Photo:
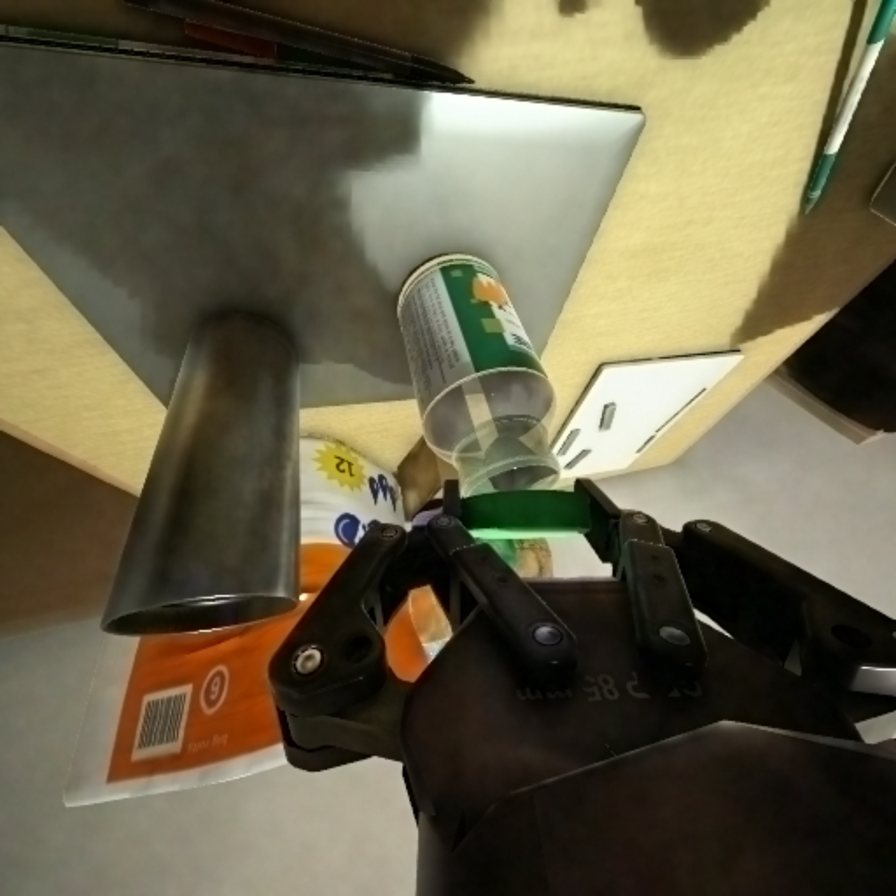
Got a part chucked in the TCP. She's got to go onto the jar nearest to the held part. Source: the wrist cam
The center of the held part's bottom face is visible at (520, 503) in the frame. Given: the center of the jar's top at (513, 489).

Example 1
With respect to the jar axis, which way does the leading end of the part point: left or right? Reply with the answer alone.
right

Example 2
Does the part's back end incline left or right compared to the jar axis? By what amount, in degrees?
14.5° left

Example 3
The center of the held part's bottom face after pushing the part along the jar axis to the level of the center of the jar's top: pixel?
(510, 475)

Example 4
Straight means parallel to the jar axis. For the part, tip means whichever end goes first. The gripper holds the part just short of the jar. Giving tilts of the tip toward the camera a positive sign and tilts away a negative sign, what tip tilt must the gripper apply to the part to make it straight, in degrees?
-9.3°

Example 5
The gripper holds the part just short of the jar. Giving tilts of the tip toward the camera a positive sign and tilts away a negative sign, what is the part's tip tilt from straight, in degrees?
+9.3°

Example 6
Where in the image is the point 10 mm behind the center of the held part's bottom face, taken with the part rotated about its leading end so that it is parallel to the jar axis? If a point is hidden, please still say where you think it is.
(527, 523)

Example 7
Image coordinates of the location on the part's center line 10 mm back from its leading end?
(521, 525)

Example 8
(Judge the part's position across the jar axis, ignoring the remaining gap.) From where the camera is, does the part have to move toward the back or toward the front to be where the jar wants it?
back

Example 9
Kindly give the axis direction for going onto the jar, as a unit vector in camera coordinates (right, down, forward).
[-0.21, -0.83, 0.51]

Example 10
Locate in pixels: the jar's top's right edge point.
(561, 474)
